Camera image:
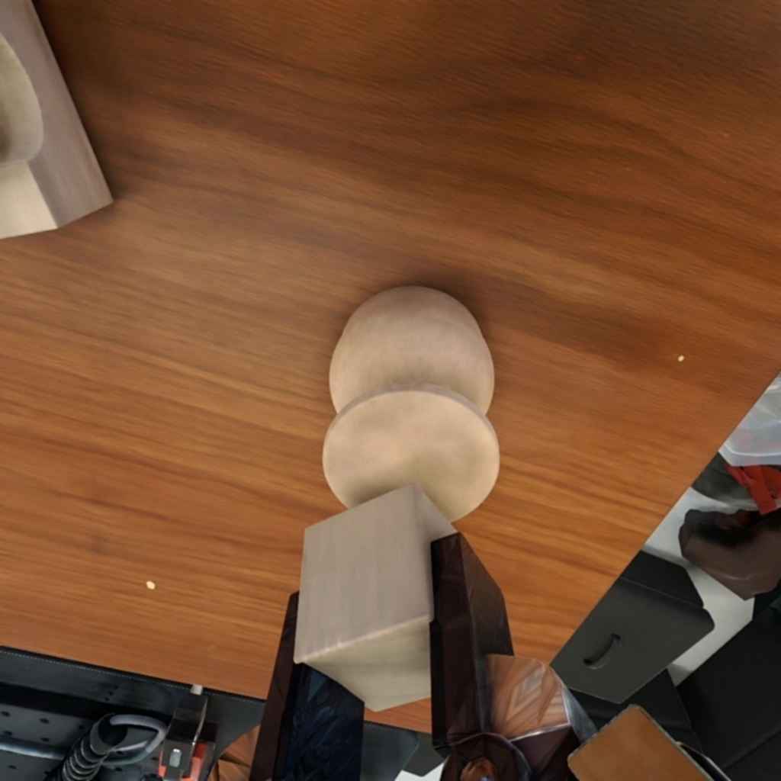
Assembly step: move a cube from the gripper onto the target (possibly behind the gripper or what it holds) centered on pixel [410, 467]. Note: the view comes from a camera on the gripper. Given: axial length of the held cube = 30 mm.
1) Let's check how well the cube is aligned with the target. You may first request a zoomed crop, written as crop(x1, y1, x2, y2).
crop(210, 310, 640, 740)
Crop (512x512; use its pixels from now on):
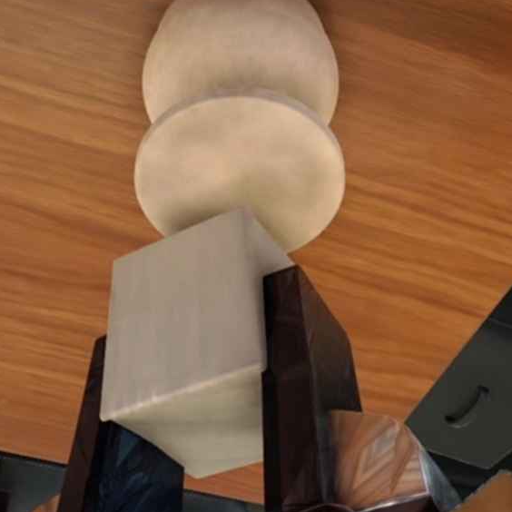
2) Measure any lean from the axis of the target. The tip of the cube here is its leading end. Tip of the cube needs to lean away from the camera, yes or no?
Yes
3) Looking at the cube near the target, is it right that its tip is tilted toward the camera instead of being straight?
Yes
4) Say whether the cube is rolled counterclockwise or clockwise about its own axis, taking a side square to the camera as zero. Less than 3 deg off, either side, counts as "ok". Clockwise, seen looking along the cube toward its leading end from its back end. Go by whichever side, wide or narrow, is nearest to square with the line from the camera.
counterclockwise
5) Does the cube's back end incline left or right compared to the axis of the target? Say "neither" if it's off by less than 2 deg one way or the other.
right
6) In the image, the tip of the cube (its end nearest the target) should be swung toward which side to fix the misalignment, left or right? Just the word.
right
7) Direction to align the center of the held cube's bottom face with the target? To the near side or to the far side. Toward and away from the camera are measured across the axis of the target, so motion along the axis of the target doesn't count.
near side
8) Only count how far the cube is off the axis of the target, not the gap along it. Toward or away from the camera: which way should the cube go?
Toward the camera
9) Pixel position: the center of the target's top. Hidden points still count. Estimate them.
(238, 187)
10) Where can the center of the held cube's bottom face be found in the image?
(215, 271)
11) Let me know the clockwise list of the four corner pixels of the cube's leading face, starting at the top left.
(110, 257), (243, 202), (313, 284), (192, 327)
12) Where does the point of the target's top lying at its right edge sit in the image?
(345, 191)
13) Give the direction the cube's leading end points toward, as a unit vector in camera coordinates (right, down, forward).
[-0.04, -0.63, 0.78]
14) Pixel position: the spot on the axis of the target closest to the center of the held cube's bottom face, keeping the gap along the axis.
(238, 218)
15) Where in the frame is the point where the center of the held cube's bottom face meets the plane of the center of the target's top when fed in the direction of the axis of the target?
(216, 238)
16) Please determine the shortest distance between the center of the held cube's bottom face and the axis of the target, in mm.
14.2
